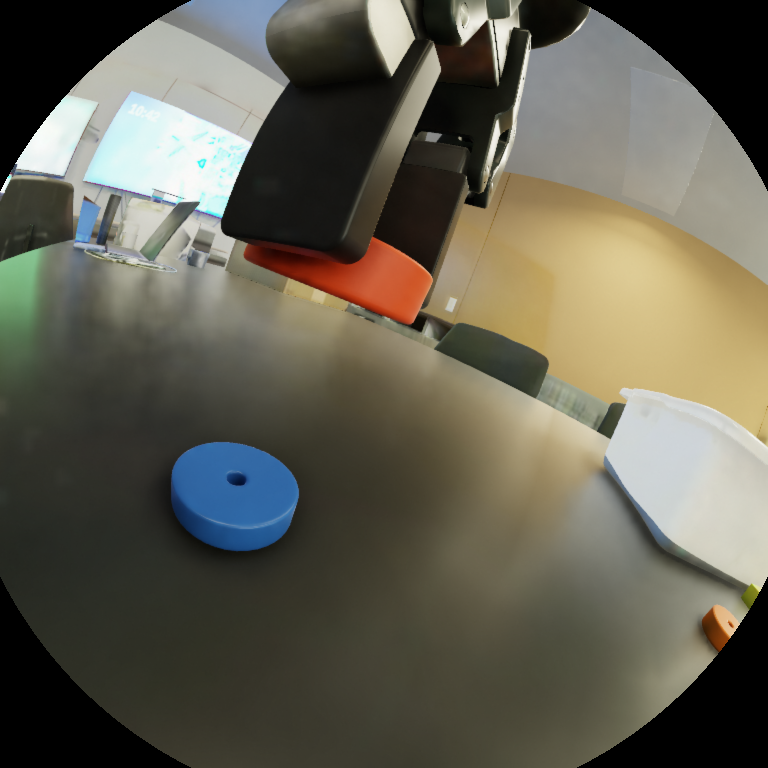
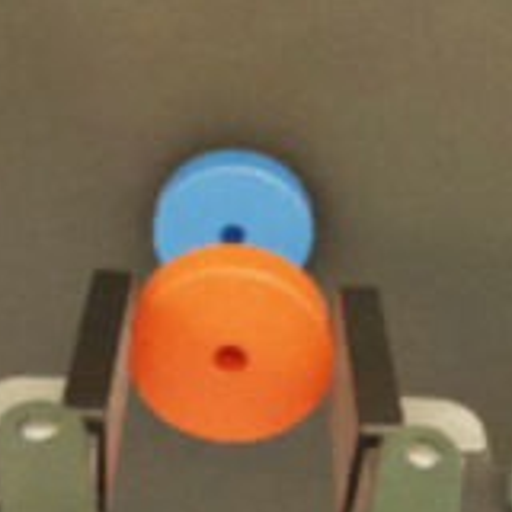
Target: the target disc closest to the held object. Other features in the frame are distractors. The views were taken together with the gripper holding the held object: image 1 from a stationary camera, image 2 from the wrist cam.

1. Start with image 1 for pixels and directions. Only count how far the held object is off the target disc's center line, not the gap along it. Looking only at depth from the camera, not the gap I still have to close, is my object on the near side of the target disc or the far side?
It's on the near side.
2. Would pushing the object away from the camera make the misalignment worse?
No
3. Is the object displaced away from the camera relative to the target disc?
No
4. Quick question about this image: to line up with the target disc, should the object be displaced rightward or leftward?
It should be displaced leftward.
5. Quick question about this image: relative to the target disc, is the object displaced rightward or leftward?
It's displaced rightward.
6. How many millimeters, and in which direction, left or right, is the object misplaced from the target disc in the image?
8 mm, right
